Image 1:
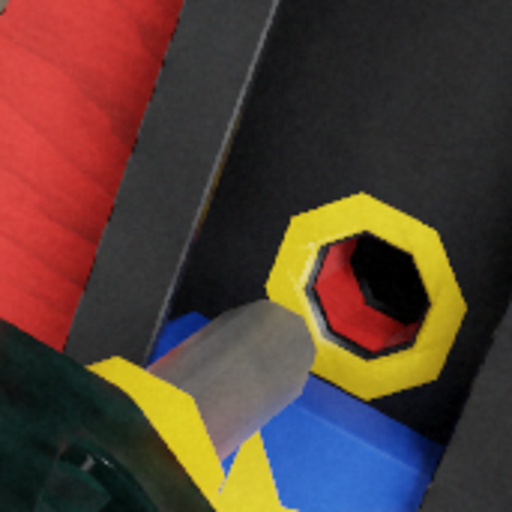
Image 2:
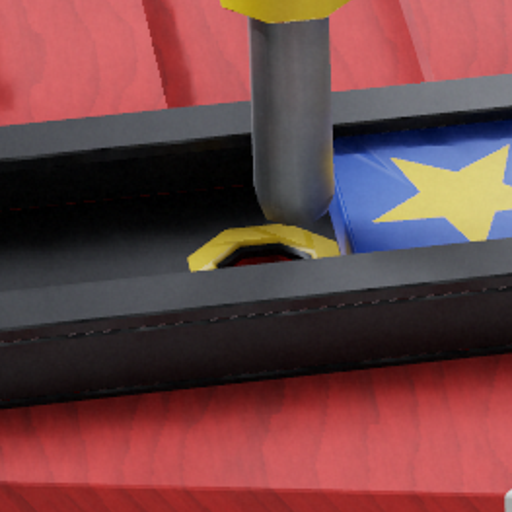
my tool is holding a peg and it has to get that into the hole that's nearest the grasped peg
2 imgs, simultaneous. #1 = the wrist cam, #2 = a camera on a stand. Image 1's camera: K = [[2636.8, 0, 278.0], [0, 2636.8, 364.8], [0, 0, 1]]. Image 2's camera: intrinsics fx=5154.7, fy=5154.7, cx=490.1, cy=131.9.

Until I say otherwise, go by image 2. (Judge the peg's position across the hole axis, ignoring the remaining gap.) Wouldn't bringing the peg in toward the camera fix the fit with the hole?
No
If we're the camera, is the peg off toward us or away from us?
toward us
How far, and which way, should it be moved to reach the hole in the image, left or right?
3.6 mm left
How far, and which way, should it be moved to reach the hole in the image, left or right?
3.6 mm left
